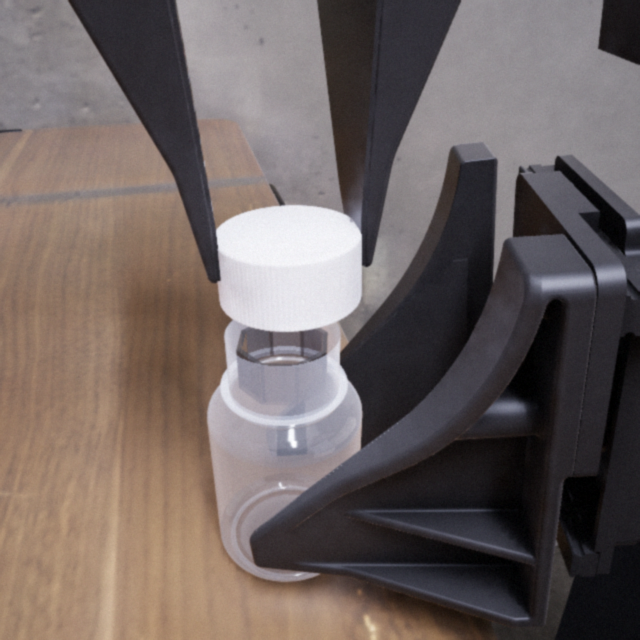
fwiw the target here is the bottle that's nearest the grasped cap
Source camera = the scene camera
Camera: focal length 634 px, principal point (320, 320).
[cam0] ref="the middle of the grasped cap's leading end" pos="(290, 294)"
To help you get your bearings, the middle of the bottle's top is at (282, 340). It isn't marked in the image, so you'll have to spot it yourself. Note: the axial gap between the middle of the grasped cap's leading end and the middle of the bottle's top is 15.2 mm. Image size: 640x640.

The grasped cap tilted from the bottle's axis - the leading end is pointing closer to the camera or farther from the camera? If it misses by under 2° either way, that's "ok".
ok
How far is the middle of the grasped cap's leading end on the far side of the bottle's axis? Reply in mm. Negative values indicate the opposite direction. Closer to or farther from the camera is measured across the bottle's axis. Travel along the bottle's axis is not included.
-2
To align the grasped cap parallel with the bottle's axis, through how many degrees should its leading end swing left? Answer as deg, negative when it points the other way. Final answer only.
+1
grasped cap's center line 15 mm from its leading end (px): (288, 242)
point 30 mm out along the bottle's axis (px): (278, 240)
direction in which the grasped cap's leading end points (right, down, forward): [0.02, 0.86, 0.52]
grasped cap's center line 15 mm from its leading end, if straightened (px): (289, 241)
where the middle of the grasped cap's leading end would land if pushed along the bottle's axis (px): (292, 343)
